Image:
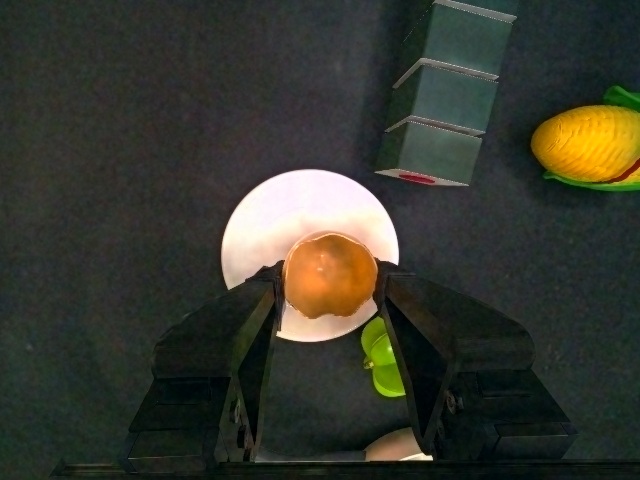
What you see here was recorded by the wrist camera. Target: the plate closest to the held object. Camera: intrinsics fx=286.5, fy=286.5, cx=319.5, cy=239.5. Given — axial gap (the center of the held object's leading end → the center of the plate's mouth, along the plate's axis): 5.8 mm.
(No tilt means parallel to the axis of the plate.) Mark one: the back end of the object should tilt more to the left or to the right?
left
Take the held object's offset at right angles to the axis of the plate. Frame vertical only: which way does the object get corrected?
Toward the bottom
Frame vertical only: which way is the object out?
Toward the top
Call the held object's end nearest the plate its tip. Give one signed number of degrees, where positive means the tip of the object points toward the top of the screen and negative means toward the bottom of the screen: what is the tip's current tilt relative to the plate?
11
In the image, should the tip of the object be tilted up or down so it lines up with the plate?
down
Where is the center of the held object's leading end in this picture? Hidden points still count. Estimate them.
(320, 253)
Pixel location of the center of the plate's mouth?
(310, 260)
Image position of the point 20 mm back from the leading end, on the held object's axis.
(327, 271)
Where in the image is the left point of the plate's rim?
(229, 262)
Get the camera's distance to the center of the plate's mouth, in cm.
16.1 cm
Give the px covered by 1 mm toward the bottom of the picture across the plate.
1.7
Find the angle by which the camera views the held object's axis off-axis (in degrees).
26
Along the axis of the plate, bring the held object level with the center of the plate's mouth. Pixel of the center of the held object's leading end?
(319, 251)
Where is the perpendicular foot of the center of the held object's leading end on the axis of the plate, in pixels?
(311, 263)
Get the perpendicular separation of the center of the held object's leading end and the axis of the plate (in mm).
7.3
